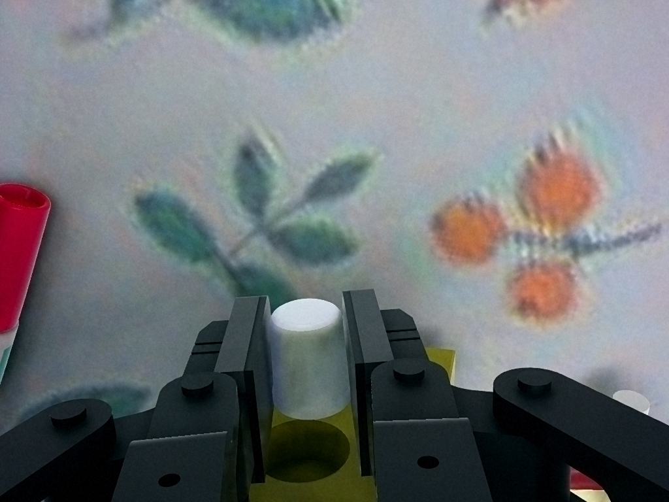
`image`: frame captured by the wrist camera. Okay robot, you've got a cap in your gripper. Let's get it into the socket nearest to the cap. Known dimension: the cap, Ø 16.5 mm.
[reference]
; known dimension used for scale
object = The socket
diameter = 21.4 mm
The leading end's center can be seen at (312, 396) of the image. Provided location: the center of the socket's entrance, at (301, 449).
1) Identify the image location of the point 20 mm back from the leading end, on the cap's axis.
(305, 311)
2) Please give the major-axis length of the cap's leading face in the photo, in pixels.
79 px
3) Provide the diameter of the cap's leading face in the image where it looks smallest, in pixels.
45 px
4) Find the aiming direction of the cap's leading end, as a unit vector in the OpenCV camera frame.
[0.06, 0.92, 0.39]
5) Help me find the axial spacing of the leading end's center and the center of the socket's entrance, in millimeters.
16 mm
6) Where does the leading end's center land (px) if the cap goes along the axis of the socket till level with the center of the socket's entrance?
(315, 457)
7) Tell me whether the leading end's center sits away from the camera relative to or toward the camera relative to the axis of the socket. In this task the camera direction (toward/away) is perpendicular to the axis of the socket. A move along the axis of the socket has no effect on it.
Toward
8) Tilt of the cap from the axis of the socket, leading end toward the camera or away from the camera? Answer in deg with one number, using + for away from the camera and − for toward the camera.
-1
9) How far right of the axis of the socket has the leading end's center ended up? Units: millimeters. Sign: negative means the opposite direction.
3
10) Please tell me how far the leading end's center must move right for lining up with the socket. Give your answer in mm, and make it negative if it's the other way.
-3
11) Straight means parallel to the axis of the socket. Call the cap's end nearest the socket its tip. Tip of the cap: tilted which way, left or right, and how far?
2° to the right
